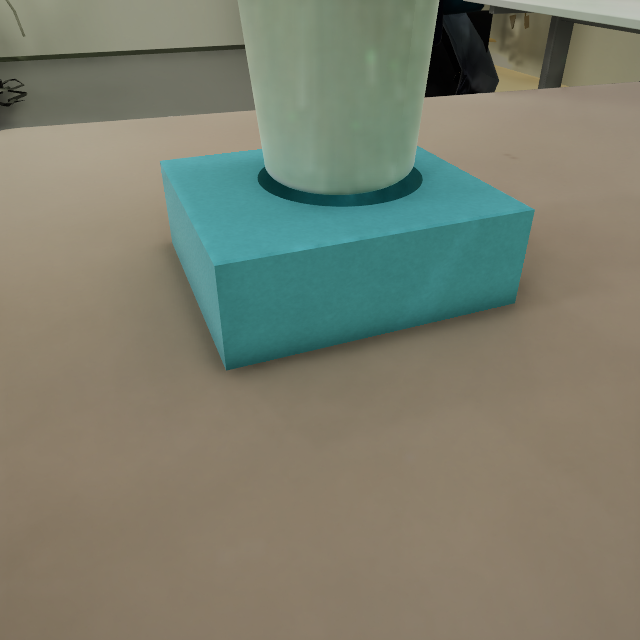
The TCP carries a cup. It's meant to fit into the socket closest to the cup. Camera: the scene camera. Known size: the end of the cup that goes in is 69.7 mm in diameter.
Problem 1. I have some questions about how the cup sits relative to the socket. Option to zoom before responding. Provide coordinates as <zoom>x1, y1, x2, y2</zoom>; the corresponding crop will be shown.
<zoom>170, 0, 510, 340</zoom>
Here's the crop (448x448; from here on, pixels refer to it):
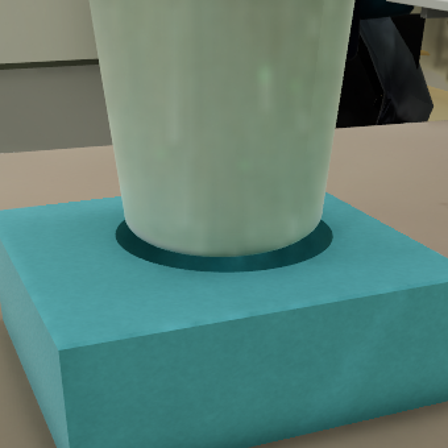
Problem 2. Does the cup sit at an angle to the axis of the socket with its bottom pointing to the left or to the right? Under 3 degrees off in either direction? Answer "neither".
neither
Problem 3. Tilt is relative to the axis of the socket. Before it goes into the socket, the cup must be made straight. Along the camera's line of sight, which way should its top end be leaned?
Away from the camera
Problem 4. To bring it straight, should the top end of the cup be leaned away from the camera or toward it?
Lean it 5 degrees away from the camera.
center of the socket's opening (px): (223, 231)
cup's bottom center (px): (223, 217)
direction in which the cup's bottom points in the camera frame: [0.03, 0.79, 0.61]
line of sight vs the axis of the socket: 71 degrees
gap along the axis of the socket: 4.6 mm
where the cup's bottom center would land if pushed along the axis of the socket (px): (222, 230)
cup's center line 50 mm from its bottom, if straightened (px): (225, 51)
